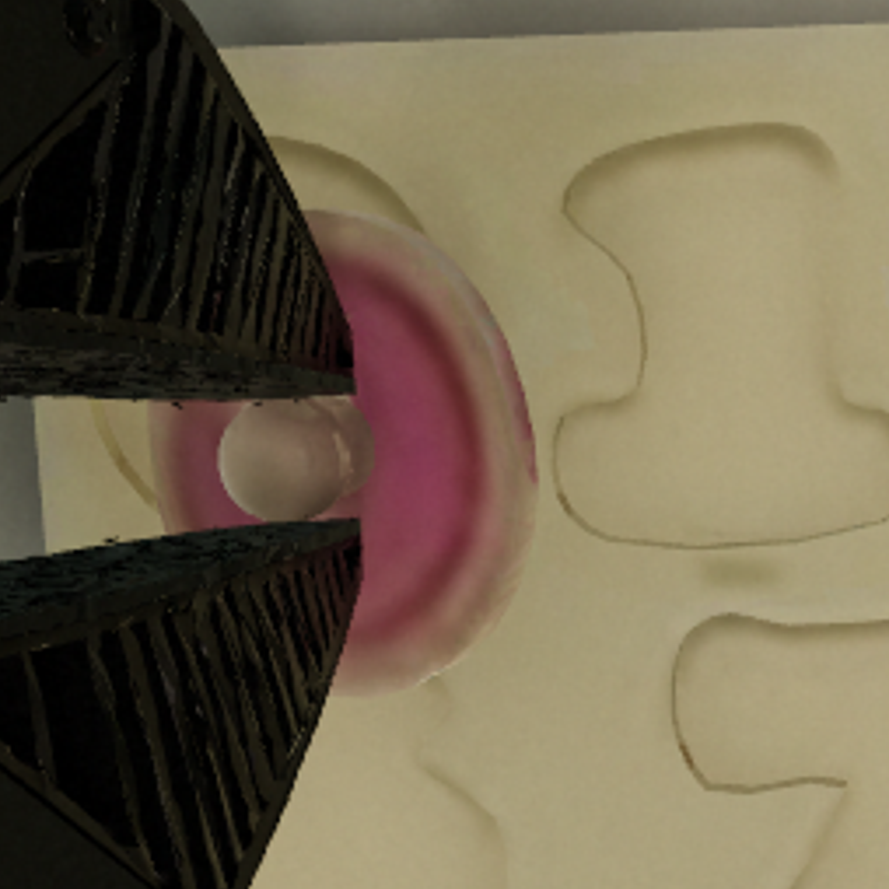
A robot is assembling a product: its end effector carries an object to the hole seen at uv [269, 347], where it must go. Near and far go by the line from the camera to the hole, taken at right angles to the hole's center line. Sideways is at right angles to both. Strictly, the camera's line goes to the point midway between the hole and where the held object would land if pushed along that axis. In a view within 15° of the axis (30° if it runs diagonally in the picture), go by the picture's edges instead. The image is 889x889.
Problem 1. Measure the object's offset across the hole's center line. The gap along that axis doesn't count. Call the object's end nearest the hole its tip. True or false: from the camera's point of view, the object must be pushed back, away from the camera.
True

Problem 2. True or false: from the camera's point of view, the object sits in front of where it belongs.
True

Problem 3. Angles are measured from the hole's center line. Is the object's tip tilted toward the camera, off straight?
Yes.

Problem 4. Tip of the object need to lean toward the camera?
No

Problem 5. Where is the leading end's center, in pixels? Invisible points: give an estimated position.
(343, 451)

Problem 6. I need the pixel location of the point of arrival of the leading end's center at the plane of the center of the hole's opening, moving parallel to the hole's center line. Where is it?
(450, 402)

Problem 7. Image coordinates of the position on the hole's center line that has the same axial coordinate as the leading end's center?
(131, 387)
